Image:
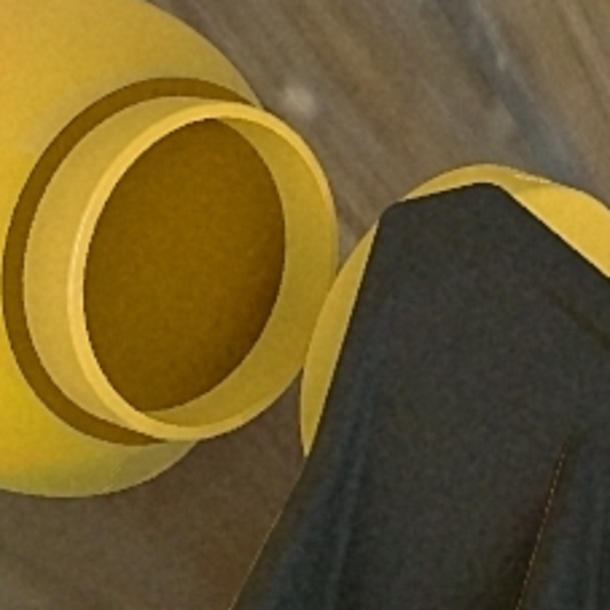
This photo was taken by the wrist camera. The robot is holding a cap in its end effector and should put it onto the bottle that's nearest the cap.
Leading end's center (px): (452, 350)
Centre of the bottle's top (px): (217, 271)
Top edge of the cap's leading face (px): (517, 170)
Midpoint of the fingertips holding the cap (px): (540, 298)
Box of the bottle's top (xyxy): [68, 101, 340, 440]
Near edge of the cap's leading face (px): (315, 319)
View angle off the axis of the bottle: 40.8°
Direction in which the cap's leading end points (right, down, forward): [-0.73, -0.24, 0.64]
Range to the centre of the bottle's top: 15.1 cm
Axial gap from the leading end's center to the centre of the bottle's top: 20.2 mm
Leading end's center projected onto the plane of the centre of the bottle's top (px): (318, 318)

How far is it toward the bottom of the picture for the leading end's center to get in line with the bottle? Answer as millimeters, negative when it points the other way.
-2.5

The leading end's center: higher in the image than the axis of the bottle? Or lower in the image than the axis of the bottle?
Lower

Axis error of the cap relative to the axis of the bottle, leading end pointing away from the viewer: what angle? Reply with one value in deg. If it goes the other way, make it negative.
1.2

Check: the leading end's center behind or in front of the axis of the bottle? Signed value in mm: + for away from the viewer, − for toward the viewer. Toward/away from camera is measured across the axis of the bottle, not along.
16.1

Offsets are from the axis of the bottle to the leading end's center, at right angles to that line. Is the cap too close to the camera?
No.

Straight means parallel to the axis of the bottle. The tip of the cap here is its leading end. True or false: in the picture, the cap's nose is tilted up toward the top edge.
True
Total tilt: 8.9°
